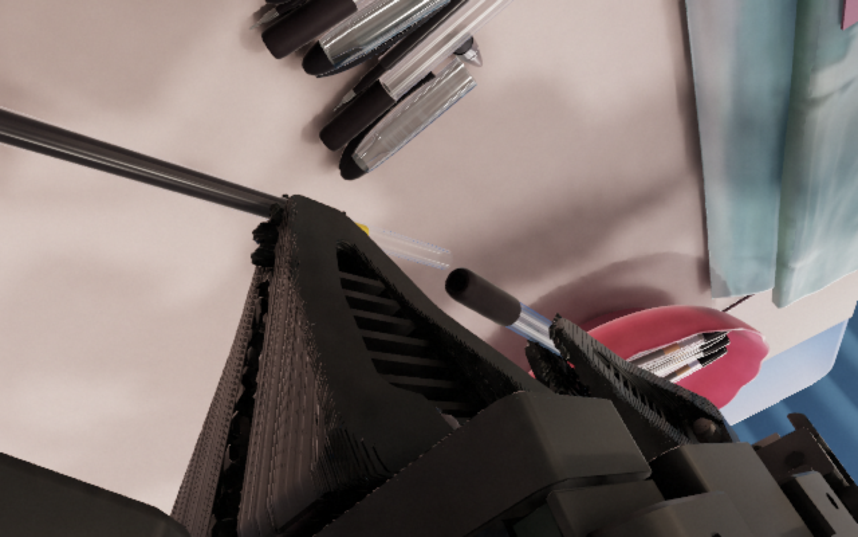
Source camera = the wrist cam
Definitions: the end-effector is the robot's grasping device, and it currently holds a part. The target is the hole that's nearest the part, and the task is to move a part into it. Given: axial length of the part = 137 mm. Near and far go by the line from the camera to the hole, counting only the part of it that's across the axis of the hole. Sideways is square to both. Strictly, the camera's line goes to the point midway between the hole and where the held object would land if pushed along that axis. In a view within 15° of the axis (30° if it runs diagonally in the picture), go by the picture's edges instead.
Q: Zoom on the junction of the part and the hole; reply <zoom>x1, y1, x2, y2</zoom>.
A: <zoom>320, 180, 470, 330</zoom>
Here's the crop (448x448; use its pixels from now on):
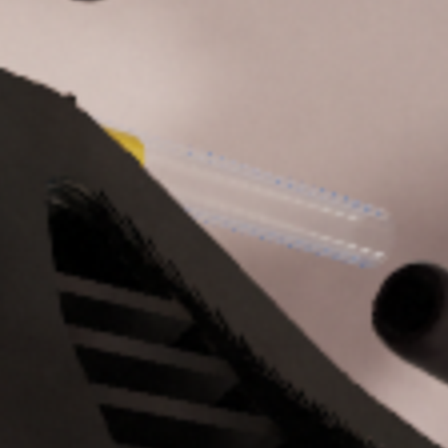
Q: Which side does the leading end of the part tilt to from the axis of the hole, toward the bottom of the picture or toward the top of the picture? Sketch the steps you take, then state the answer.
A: Leading end at (373, 238)
20 mm back along its center line: (221, 192)
If it were straight, that would be at (234, 150)
The difference has a component of 42.3 px toward the bottom of the picture
At about 11.81 px/mm, that's 42.3 / 11.81 = 3.6 mm
Its back end leans asin(3.6 / 20) = 10° that way, so its leading end points toward the top of the picture
Final answer: up
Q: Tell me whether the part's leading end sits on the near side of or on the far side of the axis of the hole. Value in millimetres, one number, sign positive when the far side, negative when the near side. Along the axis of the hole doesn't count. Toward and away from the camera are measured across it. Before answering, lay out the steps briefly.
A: Leading end at (373, 238), hole at (408, 304)
Gap along the axis ≈ 2.5 mm
Pushed straight in, it lands at (388, 247)
Its miss has a component of 46.6 px to the far side
Scale that way ≈ 7.98 px/mm
Offset = 46.6 / 7.98 = 5.8 mm
Final answer: 5.8
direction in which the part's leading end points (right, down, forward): [0.66, 0.18, 0.73]
